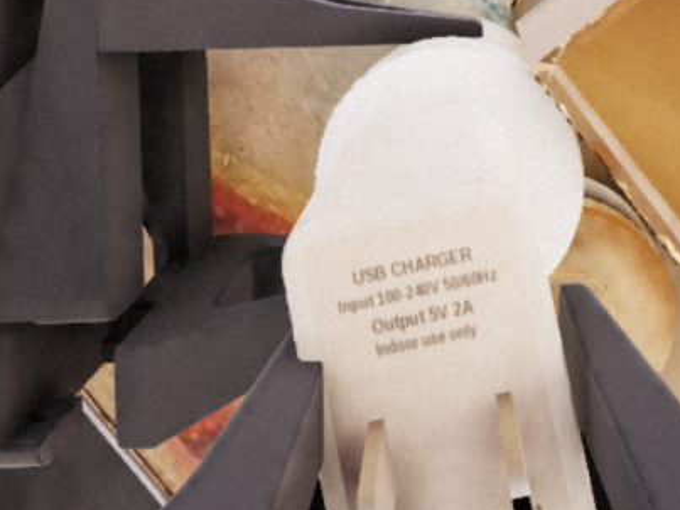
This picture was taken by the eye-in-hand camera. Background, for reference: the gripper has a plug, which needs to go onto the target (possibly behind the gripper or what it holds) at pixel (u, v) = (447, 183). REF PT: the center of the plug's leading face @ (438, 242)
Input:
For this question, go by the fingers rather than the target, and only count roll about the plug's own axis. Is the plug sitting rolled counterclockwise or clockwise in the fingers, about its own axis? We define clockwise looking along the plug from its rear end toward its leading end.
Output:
counterclockwise
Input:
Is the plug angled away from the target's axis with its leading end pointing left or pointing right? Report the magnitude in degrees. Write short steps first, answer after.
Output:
Leading end at (438, 242)
50 mm back along its center line: (438, 408)
If it were straight, that would be at (408, 410)
The difference has a component of 29.6 px right
At about 10.42 px/mm, that's 29.6 / 10.42 = 2.8 mm
Its rear end leans asin(2.8 / 50) = 3° that way, so its leading end points left
Final answer: 3 deg left
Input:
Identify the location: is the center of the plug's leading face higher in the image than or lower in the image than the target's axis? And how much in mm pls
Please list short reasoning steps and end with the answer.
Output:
Leading end at (438, 242), target at (447, 183)
Gap along the axis ≈ 27.3 mm
Pushed straight on, it lands at (446, 195)
Its miss has a component of 12.6 px down in the image
Scale that way ≈ 5.46 px/mm
Offset = 12.6 / 5.46 = 2.3 mm
Final answer: 2.3 mm lower
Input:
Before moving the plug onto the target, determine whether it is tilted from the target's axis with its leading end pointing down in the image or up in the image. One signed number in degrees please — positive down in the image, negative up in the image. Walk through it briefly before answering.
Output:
Leading end at (438, 242)
50 mm back along its center line: (438, 408)
If it were straight, that would be at (408, 410)
The difference has a component of 2.8 px up in the image
At about 10.87 px/mm, that's 2.8 / 10.87 = 0.3 mm
Its rear end leans asin(0.3 / 50) = 0° that way
Final answer: 0
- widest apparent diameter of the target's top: 275 px
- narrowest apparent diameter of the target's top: 264 px
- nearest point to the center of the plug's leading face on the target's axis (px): (439, 227)
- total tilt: 3 deg
